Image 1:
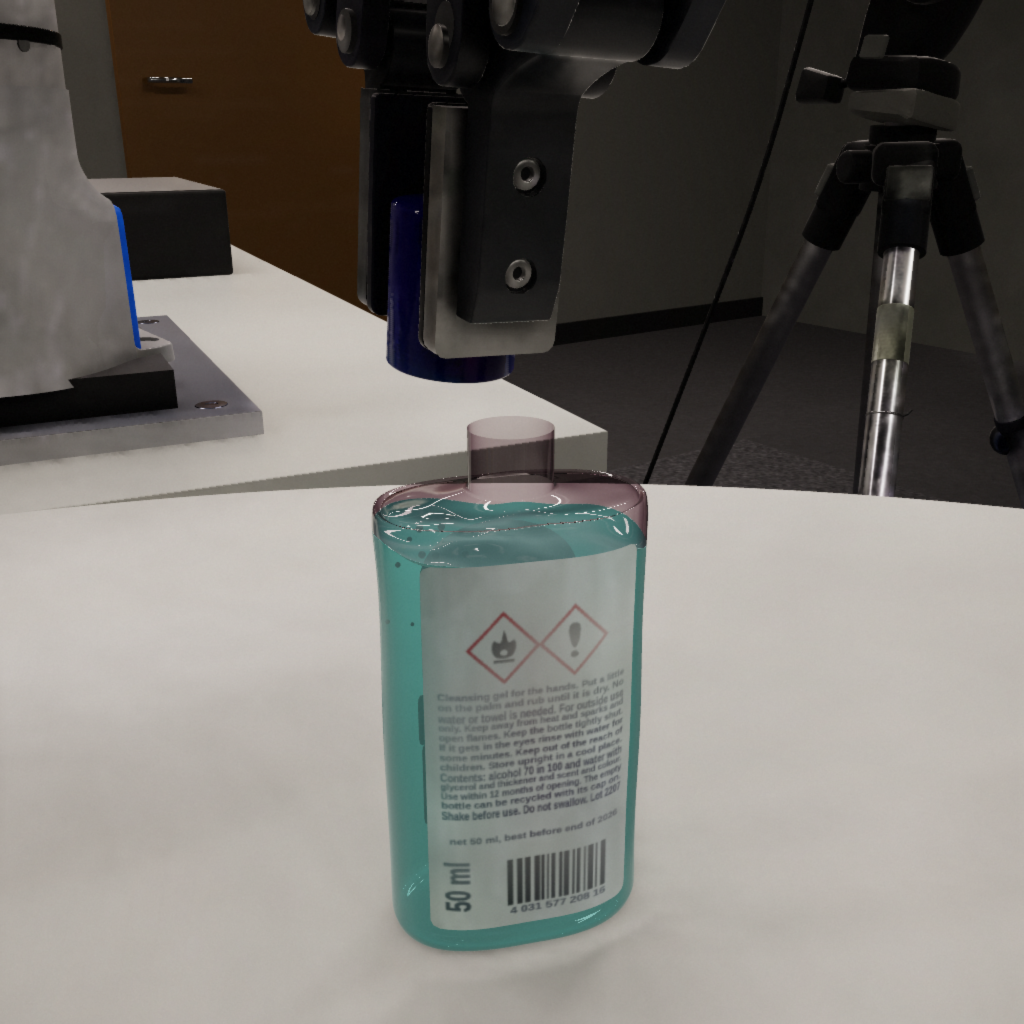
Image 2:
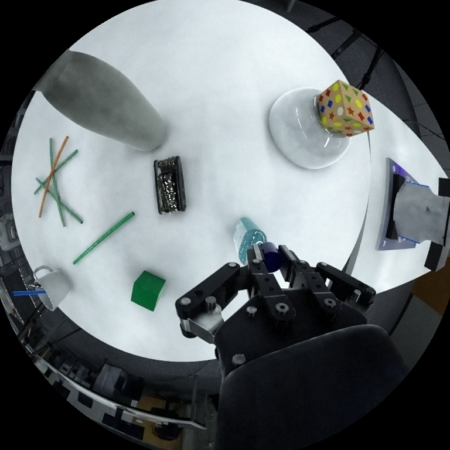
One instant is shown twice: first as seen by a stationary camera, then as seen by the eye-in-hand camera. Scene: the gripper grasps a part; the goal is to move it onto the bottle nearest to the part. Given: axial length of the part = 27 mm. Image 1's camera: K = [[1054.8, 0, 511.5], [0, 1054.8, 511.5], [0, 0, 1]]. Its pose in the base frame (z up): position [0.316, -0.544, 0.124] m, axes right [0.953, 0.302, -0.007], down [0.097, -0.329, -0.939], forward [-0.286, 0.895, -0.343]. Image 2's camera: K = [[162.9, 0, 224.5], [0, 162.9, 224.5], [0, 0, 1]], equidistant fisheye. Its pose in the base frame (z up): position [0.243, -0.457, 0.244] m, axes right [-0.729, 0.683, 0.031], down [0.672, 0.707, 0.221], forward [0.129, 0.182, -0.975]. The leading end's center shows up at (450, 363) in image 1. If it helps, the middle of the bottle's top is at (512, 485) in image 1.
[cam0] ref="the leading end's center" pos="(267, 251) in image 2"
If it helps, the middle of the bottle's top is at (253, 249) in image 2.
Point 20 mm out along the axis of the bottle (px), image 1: (511, 372)
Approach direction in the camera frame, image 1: [0.01, 0.94, 0.34]
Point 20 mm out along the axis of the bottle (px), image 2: (257, 256)
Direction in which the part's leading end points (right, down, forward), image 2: [0.09, -0.27, 0.96]
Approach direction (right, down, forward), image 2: [-0.03, -0.22, 0.97]
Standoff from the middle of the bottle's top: 20.3 mm
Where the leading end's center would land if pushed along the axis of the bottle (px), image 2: (262, 244)
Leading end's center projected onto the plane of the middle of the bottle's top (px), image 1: (453, 474)
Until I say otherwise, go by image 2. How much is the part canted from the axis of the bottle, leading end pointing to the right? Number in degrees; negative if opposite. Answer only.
+7
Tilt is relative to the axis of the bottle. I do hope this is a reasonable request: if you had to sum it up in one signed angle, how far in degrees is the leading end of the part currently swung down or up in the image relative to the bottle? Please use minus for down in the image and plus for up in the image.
+3°
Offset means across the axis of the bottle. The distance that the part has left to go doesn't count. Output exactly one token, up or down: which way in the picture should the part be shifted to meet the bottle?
down
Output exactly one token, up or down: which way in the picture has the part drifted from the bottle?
up
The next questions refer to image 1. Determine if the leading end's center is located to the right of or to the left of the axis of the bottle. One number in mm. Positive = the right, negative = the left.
-10.4
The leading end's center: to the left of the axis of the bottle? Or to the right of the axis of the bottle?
Left
